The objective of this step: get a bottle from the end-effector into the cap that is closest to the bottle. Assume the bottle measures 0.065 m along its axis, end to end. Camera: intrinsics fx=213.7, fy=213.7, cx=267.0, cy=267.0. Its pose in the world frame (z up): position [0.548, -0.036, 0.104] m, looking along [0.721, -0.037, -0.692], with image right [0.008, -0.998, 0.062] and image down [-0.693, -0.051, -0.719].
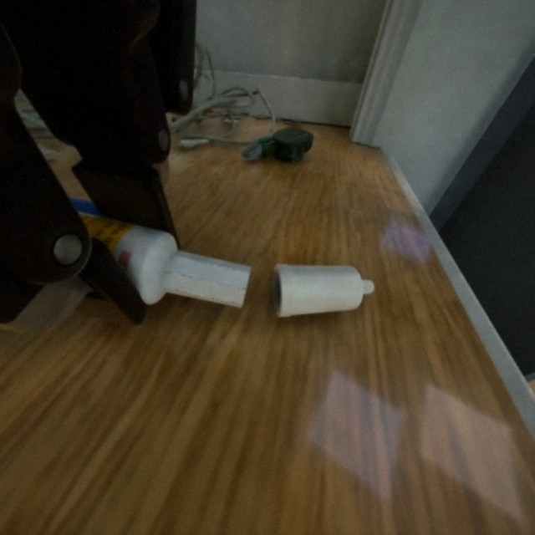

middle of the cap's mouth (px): (276, 290)
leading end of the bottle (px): (246, 287)
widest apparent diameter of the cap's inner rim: 44 px
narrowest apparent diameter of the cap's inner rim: 7 px
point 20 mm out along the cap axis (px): (222, 292)
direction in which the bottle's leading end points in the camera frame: [0.97, 0.22, 0.08]
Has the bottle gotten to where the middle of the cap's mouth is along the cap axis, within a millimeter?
no
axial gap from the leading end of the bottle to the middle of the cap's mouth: 11.3 mm
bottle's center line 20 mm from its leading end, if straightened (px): (188, 289)
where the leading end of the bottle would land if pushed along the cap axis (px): (277, 286)
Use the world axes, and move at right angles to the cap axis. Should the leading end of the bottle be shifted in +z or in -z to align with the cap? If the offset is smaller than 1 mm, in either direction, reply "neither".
-z
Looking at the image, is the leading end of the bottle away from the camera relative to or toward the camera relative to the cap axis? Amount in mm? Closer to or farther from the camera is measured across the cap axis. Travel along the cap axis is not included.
Can't tell exactly from this view: probably between 11.0 mm toward and 1.0 mm toward. I'd look again from closer, or from another side.
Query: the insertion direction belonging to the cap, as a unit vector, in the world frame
[0.11, -0.99, 0.00]
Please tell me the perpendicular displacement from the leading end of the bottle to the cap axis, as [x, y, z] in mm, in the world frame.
[0.4, 0.0, -2.9]
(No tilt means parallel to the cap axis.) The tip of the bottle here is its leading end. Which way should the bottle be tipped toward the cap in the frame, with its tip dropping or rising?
rising
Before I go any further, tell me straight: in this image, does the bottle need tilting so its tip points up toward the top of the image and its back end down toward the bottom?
Yes
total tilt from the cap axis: 14 degrees
